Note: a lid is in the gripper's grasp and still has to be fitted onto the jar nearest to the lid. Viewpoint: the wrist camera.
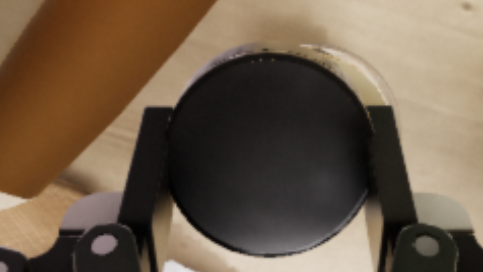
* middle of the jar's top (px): x=316, y=133
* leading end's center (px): x=270, y=140
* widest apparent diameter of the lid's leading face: 202 px
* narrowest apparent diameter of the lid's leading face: 193 px
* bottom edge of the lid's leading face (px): x=270, y=235
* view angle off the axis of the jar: 9 degrees
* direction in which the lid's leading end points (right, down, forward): [-0.01, -0.15, 0.99]
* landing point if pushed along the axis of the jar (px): x=270, y=134
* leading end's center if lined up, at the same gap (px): x=319, y=139
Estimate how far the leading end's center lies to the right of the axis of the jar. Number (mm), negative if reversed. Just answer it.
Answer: -12.3
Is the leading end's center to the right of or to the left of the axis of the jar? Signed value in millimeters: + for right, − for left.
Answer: -12.3
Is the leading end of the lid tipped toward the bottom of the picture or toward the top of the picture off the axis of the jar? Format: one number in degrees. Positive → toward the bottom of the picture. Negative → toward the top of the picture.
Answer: -11
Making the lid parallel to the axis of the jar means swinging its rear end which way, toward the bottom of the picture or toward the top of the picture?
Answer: up
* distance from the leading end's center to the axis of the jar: 12.3 mm
